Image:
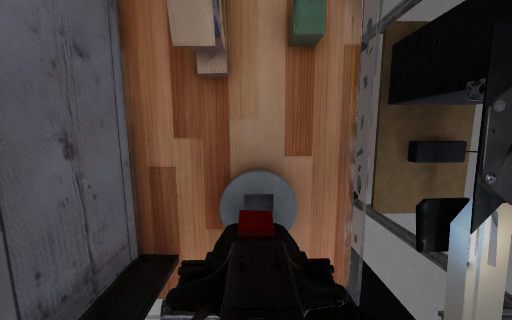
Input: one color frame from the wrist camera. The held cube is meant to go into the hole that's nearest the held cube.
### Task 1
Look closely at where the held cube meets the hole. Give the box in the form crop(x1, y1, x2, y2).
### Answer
crop(200, 160, 300, 260)
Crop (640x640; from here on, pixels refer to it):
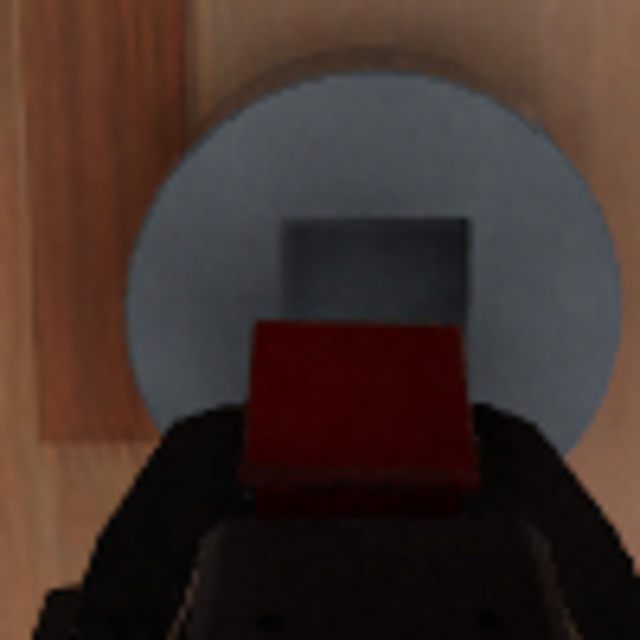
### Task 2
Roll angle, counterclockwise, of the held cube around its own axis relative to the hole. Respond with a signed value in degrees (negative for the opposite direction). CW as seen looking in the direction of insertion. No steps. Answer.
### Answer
-2
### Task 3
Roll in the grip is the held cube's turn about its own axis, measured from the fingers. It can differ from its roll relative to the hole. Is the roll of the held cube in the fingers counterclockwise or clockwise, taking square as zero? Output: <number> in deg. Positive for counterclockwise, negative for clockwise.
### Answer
-2
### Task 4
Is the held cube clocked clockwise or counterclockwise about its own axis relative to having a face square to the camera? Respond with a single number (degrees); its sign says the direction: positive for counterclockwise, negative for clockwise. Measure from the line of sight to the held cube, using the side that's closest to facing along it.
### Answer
-3
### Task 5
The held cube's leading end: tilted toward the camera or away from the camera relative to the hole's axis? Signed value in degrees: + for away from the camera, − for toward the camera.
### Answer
-18
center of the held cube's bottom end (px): (352, 401)
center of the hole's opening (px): (374, 315)
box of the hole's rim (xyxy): [278, 217, 470, 412]
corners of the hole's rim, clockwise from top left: (278, 218), (470, 217), (468, 410), (280, 412)
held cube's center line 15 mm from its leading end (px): (353, 481)
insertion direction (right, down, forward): [-0.02, -0.13, 0.99]
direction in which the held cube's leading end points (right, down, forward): [-0.01, -0.43, 0.90]
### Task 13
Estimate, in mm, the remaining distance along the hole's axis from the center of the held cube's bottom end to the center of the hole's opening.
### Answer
Unclear from this far: about 25 to 48 mm. A closer look would help.
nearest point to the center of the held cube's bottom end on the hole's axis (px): (381, 387)
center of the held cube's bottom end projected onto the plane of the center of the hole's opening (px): (348, 327)
